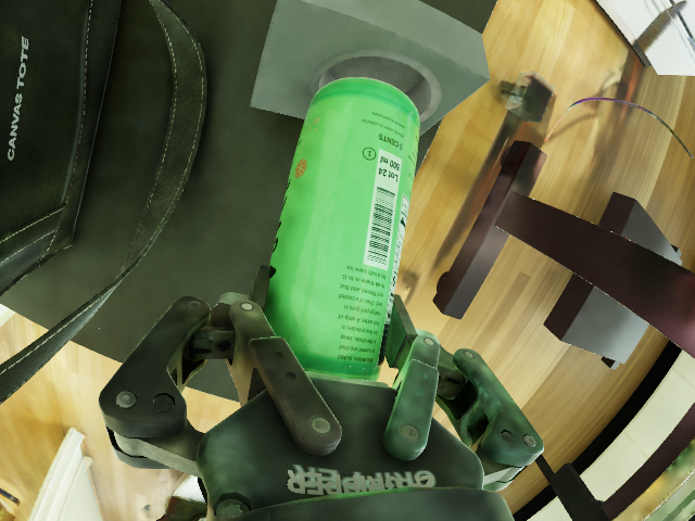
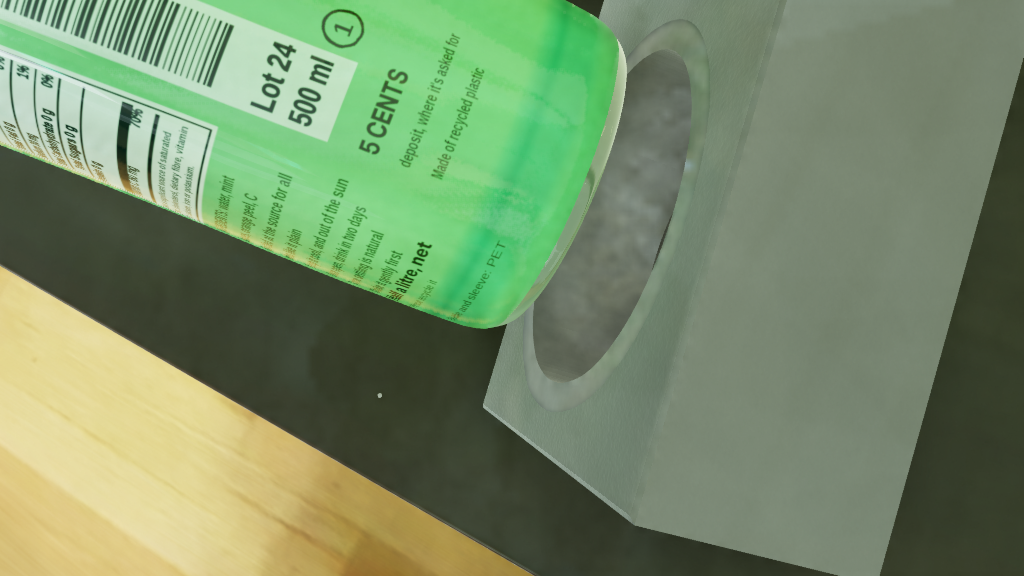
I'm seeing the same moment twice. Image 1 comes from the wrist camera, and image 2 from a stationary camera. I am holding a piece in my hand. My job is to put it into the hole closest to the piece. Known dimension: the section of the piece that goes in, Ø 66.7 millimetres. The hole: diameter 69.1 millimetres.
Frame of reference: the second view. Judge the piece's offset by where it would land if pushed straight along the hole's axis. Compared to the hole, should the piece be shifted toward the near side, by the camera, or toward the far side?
Toward the near side, 4 mm.

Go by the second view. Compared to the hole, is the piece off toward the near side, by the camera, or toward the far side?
Toward the far side, 4 mm.

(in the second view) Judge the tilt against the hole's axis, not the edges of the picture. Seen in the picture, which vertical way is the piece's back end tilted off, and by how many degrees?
Up, 4°

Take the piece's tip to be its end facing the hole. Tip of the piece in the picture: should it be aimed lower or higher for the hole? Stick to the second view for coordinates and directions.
higher

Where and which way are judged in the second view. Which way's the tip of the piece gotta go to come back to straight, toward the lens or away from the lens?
Away

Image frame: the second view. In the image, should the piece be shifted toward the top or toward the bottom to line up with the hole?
Toward the bottom

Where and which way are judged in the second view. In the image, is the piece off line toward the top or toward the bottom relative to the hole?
Toward the top

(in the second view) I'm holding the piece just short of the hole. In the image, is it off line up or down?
up
